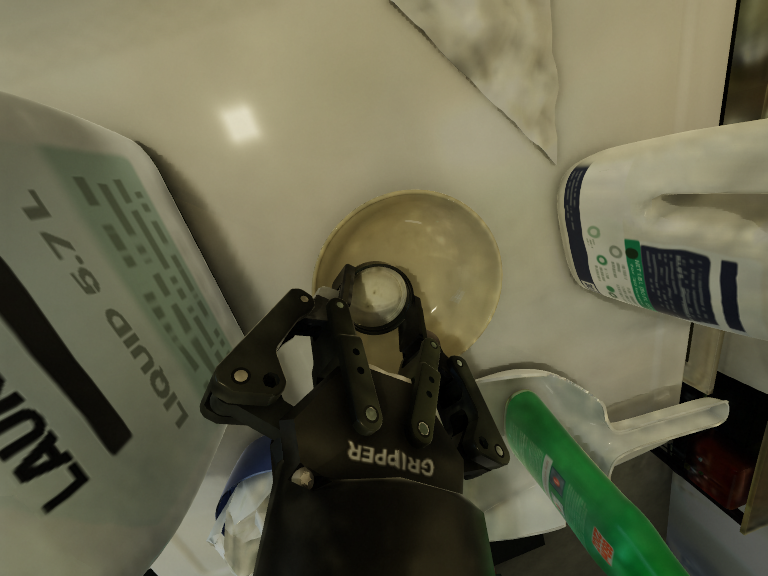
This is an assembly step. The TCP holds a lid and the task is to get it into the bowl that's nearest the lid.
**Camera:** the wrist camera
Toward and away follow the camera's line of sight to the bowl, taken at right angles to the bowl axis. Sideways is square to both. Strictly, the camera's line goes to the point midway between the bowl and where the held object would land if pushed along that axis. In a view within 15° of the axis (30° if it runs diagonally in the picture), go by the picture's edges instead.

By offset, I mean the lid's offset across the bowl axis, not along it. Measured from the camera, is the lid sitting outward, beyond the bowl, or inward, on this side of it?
Inward
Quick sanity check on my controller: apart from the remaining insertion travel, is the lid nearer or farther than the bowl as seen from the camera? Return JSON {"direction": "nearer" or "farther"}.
{"direction": "nearer"}
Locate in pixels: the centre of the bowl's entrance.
(411, 292)
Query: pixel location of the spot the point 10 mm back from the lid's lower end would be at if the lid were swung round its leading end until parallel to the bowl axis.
(376, 300)
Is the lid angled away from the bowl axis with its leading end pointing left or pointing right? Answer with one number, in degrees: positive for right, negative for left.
-5.2
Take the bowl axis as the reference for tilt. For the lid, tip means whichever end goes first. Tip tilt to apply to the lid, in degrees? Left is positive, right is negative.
-5.2°
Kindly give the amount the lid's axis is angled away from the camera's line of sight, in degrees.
20.3 degrees
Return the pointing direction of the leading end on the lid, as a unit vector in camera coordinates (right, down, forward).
[-0.24, -0.26, 0.94]
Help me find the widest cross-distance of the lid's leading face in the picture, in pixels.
71 px
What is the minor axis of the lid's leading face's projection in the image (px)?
66 px
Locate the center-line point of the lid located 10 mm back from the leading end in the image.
(377, 299)
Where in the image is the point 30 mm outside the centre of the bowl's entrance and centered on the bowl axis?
(424, 308)
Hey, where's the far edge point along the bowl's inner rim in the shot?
(449, 360)
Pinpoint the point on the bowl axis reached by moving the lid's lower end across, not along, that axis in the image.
(413, 295)
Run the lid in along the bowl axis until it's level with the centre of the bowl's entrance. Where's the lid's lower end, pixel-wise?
(373, 292)
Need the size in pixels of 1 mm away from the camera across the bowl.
1.2
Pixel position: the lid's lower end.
(374, 295)
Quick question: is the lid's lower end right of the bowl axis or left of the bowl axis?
left
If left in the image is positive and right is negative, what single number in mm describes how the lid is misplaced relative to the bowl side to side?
+24.4 mm
